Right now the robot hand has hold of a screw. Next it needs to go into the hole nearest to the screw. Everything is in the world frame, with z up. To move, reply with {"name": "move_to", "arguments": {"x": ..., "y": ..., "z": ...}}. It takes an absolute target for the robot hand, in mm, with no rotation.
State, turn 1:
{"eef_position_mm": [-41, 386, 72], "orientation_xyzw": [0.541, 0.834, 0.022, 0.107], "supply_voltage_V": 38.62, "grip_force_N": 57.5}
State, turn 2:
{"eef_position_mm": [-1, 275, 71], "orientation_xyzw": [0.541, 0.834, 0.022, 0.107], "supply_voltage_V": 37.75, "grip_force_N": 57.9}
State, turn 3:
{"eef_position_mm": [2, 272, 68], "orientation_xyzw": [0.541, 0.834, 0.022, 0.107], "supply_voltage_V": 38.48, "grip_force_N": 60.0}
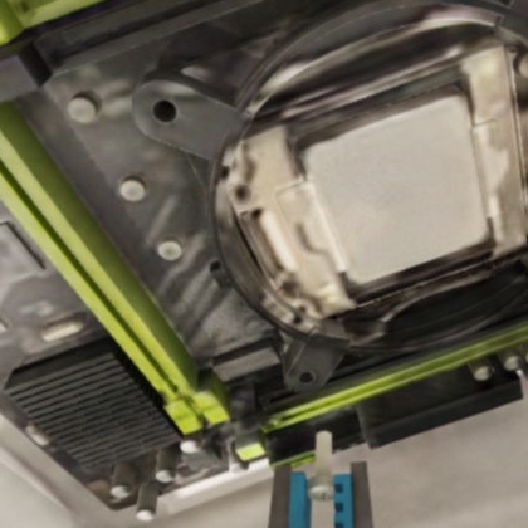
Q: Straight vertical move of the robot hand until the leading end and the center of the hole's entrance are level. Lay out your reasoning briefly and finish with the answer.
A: Now at [2, 272, 68]
Move by [0, 0, -17]
x: 2 + 0 = 2
y: 272 + 0 = 272
z: 68 - 17 = 51
=> {"name": "move_to", "arguments": {"x": 2, "y": 272, "z": 51}}
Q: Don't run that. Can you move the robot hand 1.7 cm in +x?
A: {"name": "move_to", "arguments": {"x": 19, "y": 272, "z": 68}}
